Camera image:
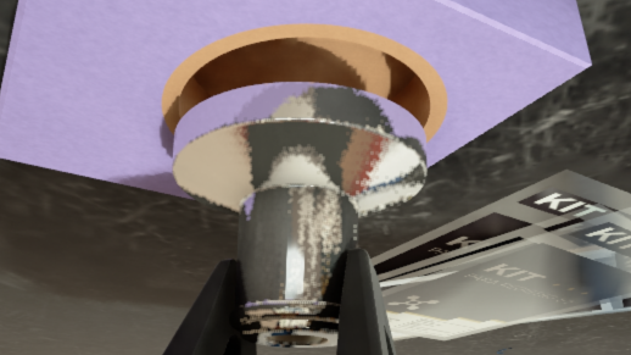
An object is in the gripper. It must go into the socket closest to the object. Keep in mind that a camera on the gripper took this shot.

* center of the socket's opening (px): (304, 118)
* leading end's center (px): (300, 149)
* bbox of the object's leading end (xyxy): [174, 81, 426, 196]
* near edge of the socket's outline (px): (304, 37)
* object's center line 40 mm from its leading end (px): (297, 325)
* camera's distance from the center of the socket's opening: 14.3 cm
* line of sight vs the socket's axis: 58°
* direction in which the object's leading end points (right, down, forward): [0.02, -0.93, 0.38]
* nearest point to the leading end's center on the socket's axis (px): (304, 146)
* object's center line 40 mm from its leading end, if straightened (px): (300, 323)
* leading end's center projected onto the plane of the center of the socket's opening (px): (300, 121)
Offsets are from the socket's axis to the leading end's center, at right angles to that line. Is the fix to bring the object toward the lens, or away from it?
Toward the lens, 1.2 mm.
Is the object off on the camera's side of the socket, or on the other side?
the other side
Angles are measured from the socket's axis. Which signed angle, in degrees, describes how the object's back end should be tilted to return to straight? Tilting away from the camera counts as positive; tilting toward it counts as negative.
-3°
